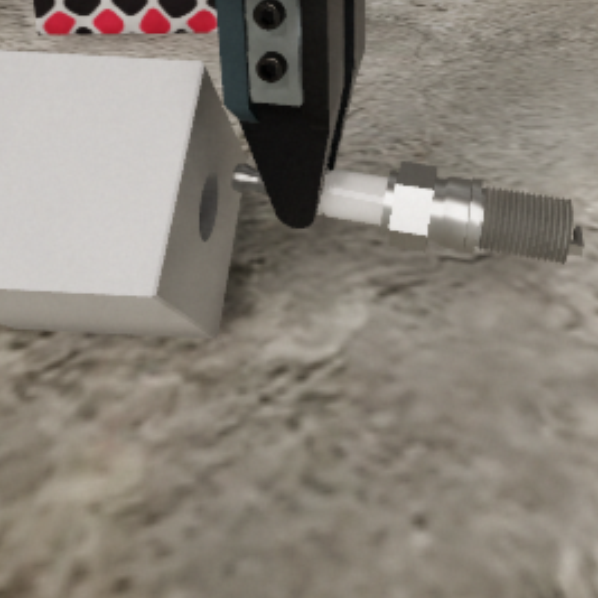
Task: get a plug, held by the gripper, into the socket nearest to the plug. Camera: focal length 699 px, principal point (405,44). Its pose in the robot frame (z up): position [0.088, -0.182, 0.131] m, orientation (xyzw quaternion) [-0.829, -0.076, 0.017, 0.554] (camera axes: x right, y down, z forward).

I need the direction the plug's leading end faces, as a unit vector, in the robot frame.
[-1.00, -0.01, 0.04]
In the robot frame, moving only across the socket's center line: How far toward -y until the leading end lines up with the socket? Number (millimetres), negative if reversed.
6.4
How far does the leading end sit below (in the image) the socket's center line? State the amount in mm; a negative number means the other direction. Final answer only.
-6.4
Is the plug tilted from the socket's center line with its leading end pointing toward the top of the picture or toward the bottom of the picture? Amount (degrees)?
6° up
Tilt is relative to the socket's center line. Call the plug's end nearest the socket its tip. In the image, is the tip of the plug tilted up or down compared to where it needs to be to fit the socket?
up
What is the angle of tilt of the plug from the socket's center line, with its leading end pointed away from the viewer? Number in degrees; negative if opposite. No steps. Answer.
4
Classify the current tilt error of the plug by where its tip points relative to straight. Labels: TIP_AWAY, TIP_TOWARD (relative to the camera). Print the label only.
TIP_AWAY
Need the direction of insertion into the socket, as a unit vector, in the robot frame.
[-0.99, -0.13, 0.00]
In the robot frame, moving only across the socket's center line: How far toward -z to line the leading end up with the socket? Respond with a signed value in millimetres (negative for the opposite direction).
3.3
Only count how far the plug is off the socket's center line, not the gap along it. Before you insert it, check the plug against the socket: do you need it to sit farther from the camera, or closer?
Closer
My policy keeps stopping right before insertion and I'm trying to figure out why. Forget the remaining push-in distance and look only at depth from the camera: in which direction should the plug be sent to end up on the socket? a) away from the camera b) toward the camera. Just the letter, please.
b
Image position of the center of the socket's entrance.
(209,205)
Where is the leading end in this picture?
(236,177)
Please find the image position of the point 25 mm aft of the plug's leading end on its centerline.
(346,195)
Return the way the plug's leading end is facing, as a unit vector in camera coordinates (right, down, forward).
[-0.99, -0.14, 0.09]
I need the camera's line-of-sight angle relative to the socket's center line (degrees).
76
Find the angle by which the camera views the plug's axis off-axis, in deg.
73
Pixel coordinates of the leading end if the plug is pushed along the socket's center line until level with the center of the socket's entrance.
(216,176)
